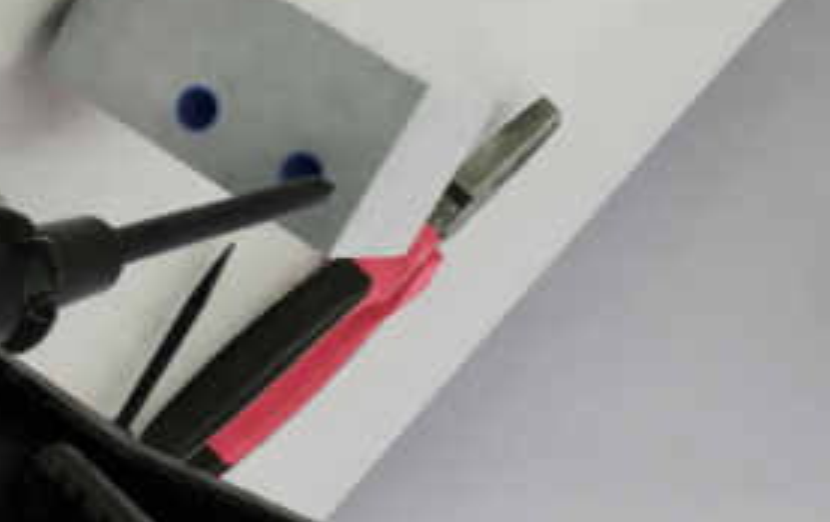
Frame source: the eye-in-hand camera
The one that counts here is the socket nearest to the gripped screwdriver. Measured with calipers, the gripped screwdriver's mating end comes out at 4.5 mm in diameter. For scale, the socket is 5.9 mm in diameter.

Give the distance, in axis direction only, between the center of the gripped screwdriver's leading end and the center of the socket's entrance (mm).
4
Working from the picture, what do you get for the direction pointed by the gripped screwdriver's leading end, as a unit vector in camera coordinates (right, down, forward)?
[0.49, -0.15, 0.86]
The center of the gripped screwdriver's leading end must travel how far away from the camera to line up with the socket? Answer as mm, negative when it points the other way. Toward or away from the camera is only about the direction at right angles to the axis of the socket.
6
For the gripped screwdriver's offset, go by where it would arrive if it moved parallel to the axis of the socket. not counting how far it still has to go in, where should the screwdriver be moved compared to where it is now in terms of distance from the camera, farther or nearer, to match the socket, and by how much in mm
farther, 6 mm
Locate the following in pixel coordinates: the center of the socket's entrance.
[301, 175]
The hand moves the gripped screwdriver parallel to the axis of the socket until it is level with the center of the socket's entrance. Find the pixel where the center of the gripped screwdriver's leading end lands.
[339, 187]
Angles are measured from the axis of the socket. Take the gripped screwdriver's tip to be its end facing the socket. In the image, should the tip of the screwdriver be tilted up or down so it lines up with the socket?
down
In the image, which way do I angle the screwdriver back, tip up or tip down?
Tip down
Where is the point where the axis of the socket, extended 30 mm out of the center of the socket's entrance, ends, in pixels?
[230, 168]
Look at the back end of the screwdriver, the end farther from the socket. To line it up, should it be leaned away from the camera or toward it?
Toward it
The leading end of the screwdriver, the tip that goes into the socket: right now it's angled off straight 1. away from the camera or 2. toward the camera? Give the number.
2
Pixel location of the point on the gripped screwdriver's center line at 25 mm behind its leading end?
[253, 208]
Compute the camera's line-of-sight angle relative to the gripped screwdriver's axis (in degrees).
24.6
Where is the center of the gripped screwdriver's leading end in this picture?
[330, 186]
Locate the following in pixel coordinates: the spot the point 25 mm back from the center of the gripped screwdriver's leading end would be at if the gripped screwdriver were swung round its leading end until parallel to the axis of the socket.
[273, 182]
